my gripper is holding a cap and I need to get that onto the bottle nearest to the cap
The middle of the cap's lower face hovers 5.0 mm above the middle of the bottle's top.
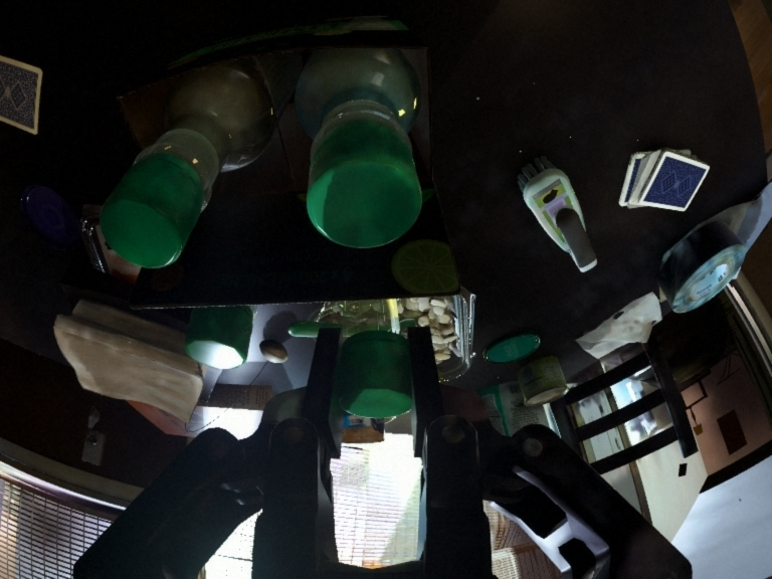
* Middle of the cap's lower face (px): [377, 351]
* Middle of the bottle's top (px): [371, 335]
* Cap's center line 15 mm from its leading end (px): [376, 391]
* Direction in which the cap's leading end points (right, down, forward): [0.00, -0.72, 0.70]
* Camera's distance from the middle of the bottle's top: 11.5 cm
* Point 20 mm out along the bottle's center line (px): [375, 390]
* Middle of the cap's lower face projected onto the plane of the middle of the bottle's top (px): [376, 339]
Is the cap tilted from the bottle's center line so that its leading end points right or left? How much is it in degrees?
Right, 5 degrees
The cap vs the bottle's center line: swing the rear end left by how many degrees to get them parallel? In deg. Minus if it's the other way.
-5
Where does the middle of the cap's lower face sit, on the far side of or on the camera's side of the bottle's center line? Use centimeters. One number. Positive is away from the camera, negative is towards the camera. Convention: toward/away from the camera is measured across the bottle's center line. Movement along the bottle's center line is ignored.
+0.3
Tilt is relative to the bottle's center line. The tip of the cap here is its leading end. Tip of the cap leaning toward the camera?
No
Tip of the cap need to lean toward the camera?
Yes
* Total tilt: 7 degrees
